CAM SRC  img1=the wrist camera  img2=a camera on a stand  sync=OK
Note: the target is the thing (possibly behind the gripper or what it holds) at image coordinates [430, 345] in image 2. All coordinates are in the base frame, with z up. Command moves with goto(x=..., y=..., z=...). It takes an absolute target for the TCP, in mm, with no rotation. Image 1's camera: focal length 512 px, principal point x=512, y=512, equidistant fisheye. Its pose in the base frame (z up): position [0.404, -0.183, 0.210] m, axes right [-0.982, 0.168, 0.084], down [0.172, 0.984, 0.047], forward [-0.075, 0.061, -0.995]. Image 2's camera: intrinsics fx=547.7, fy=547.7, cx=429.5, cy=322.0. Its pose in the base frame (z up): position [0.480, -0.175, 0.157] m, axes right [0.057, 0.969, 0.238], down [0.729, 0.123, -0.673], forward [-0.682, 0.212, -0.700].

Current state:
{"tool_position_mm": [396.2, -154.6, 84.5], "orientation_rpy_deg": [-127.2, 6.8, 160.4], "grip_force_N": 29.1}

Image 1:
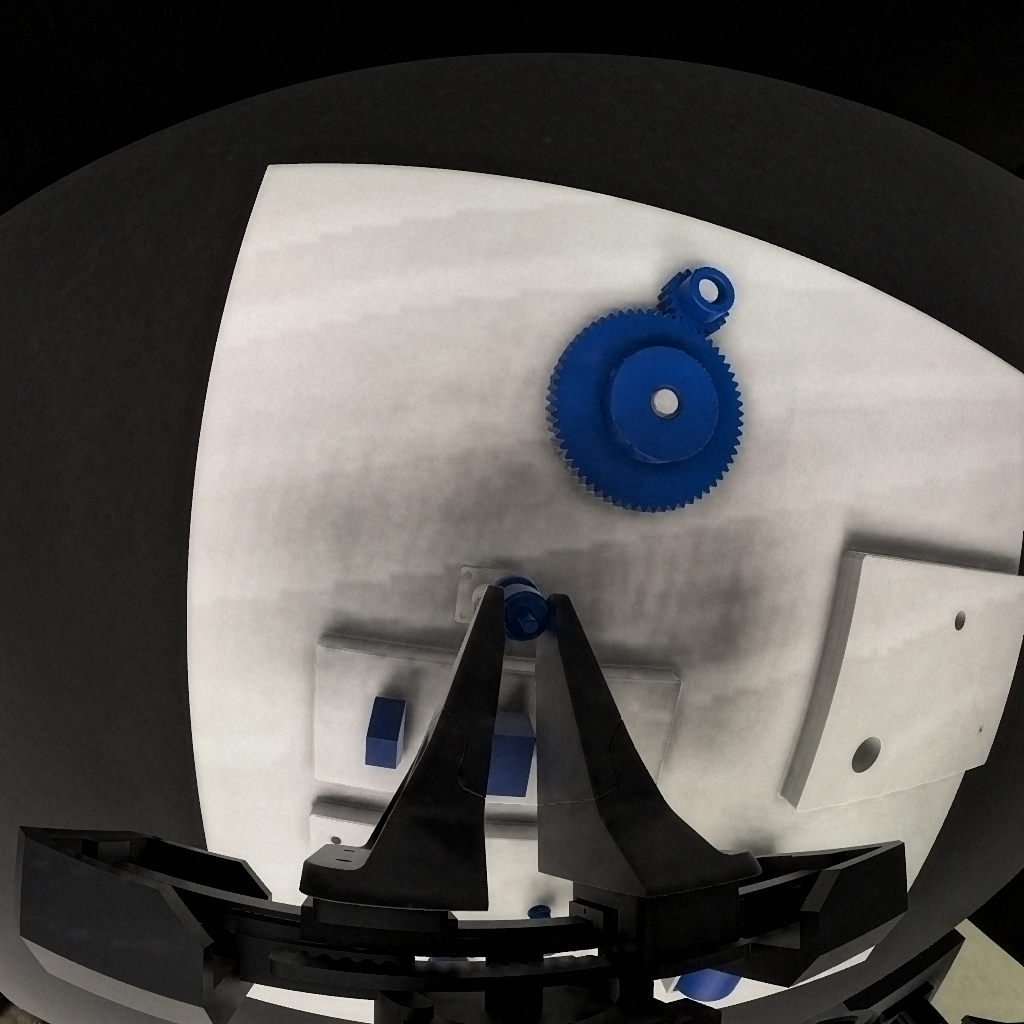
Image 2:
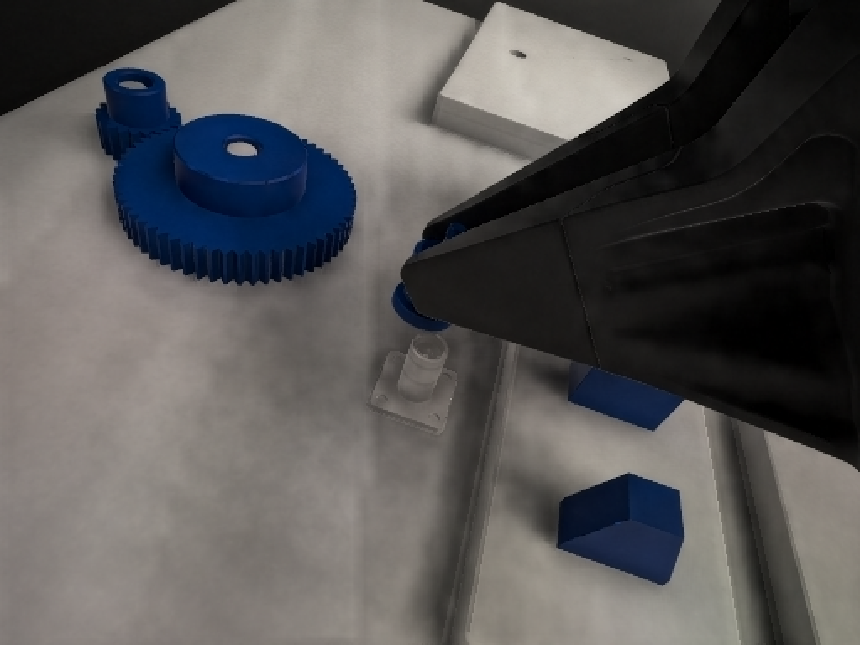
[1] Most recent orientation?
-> [-127.2, 6.8, 160.4]

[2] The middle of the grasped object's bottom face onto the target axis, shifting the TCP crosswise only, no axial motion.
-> goto(x=403.3, y=-152.4, z=84.5)

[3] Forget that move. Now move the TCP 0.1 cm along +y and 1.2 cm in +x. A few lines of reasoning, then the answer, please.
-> Now at [396.2, -154.6, 84.5]
Move by [12.0, 1.0, 0.0]
x: 396.2 + 12.0 = 408.2
y: -154.6 + 1.0 = -153.6
z: 84.5 + 0.0 = 84.5
=> goto(x=408.2, y=-153.6, z=84.5)
